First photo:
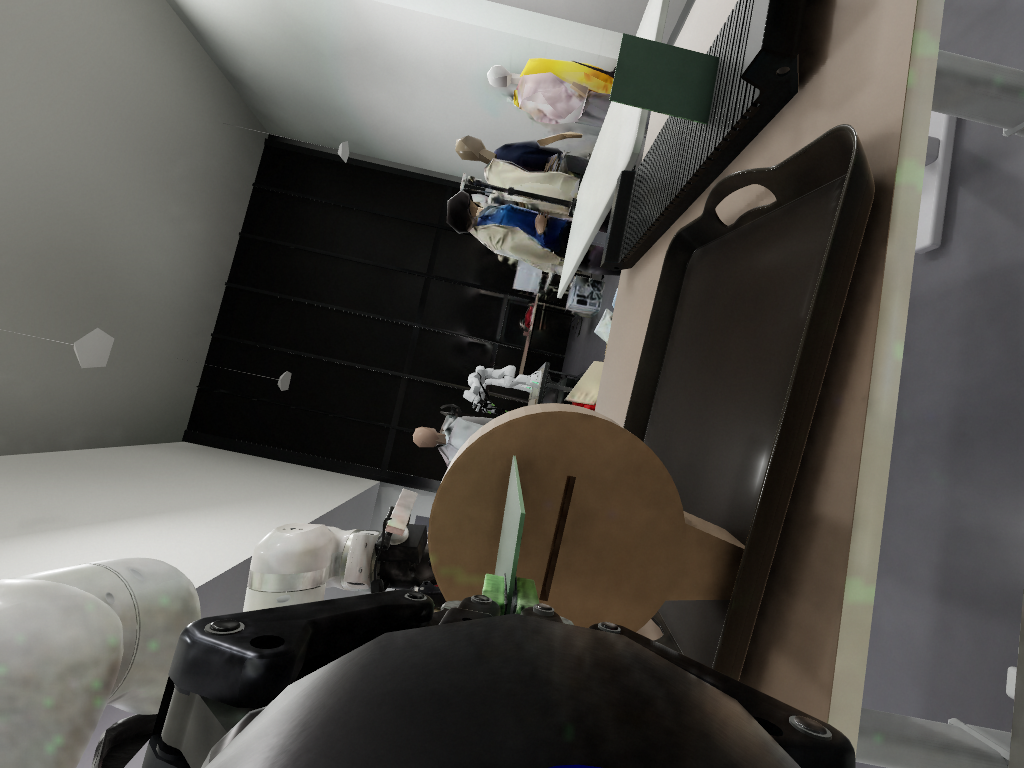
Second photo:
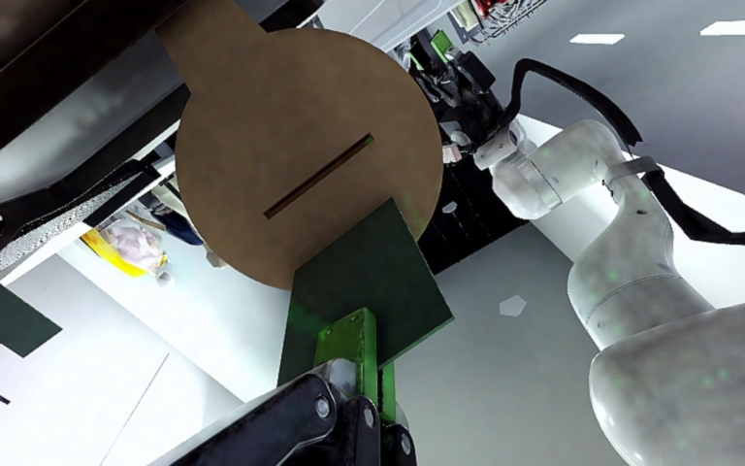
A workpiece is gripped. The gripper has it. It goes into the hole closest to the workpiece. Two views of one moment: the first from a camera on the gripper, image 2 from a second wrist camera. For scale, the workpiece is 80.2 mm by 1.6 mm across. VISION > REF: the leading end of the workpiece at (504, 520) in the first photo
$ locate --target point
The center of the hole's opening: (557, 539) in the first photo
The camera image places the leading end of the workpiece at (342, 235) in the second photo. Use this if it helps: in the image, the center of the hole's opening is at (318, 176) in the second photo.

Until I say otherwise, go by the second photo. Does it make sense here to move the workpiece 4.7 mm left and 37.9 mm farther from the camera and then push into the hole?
No. That move goes the wrong way. Swing the workpiece's rear end 5° right and 3° closer to the camera, pivoting on its leading end. Turn it 3° clockwise, as seen from its rear end. Move the workpiece 4.7 mm left and 37.9 mm closer to the camera. Then push it straight in.
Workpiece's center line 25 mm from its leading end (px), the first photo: (504, 535)
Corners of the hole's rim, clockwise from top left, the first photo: (567, 475), (576, 477), (547, 601), (539, 599)
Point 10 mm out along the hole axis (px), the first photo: (559, 546)
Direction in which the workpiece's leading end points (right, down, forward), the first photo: [-0.02, 0.01, 1.00]
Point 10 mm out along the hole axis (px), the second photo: (319, 180)
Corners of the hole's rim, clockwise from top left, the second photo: (262, 213), (369, 132), (374, 139), (268, 219)
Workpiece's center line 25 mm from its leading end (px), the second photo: (344, 253)
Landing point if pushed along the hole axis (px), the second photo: (340, 229)
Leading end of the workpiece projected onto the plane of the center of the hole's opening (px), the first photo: (504, 513)
